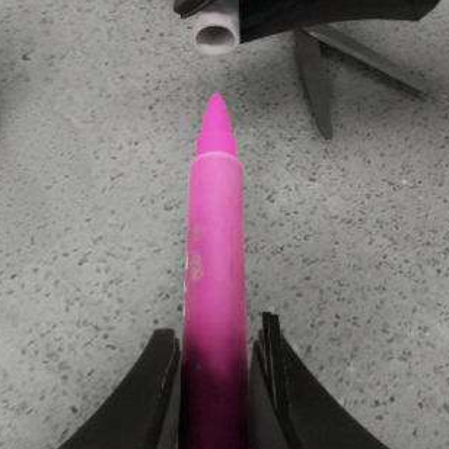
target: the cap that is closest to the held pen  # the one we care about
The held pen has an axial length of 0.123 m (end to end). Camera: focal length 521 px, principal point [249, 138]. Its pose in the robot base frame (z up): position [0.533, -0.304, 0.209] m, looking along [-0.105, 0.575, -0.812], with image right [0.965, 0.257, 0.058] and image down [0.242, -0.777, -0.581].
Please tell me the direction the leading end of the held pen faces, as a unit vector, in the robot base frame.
[-0.29, 0.96, 0.05]

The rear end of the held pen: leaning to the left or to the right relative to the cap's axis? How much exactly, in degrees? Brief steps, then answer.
Leading end at [216, 94]
50 mm back along its center line: [215, 249]
If it were straight, that would be at [215, 248]
The difference has a component of 0.4 px to the left
At about 3.91 px/mm, that's 0.4 / 3.91 = 0.1 mm
Its rear end leans asin(0.1 / 50) = 0° that way
=> 0°

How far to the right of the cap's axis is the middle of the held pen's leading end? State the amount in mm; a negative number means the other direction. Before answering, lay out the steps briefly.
Leading end at [216, 94], cap at [215, 39]
Gap along the axis ≈ 17.9 mm
Pushed straight in, it lands at [216, 50]
Its miss has a component of 1.2 px to the right
Scale that way ≈ 3.1 px/mm
Offset = 1.2 / 3.1 = 0.4 mm
=> 0.4

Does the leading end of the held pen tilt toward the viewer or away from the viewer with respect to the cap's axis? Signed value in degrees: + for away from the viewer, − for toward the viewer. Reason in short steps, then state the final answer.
If it were straight, the held pen would be seen about 52° from end-on
It's seen about 53° from end-on
Its rear end leans 53 - 52 = 1° away from the viewer, so its leading end points toward the viewer
=> -1

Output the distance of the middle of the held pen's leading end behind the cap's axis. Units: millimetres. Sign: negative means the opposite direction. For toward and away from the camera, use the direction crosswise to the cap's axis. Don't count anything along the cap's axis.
5.2

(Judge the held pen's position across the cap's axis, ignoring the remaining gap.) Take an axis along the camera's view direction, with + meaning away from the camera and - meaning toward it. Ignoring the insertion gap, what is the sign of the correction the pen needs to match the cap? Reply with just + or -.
-

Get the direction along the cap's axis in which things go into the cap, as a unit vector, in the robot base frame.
[-0.29, 0.96, 0.04]
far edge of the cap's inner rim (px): [215, 53]
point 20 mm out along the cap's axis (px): [215, 89]
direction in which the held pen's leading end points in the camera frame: [-0.03, -0.84, 0.54]
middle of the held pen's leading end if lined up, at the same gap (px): [215, 83]
